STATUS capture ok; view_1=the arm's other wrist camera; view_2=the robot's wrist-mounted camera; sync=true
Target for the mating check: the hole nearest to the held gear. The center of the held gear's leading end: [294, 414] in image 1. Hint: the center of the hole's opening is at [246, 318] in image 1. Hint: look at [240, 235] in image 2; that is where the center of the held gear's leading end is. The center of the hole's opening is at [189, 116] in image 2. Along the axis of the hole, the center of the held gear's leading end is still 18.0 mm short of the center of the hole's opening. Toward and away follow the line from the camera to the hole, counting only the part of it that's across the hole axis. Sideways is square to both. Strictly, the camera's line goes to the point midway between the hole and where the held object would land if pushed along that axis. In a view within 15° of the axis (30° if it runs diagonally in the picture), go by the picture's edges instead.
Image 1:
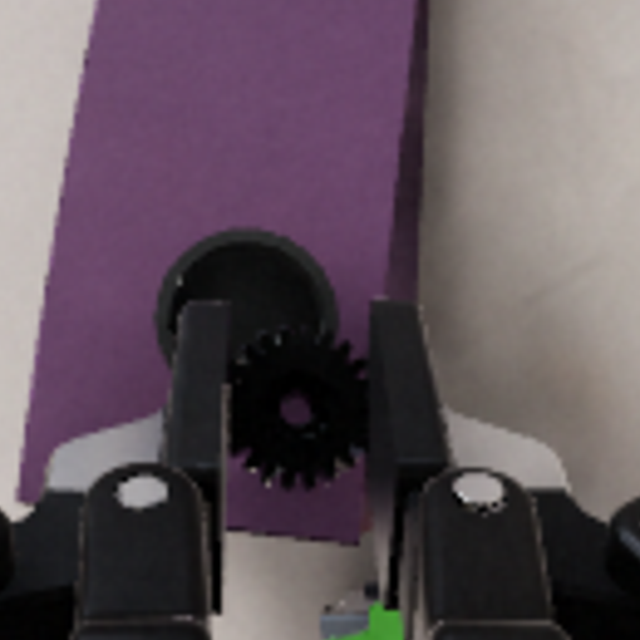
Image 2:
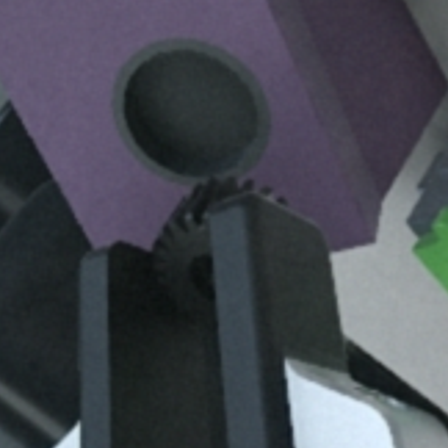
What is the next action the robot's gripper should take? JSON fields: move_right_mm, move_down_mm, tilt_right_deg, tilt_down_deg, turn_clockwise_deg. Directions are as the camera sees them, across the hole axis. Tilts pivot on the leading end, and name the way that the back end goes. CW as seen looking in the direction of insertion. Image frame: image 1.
{"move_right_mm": -6.2, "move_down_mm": -16.1, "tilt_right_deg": 3, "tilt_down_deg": 2, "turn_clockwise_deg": 0}
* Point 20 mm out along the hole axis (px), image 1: [253, 298]
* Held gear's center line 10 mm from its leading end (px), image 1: [297, 406]
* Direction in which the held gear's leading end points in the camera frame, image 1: [-0.12, 0.20, 0.97]
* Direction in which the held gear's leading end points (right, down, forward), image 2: [0.34, -0.43, 0.84]
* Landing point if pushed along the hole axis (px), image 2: [264, 178]
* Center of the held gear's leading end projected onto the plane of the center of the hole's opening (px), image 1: [285, 421]

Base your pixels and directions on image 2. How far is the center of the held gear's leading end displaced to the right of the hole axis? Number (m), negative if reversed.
0.017

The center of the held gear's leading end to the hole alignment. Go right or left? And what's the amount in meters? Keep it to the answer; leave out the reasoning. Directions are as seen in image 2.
Left, 0.017 m
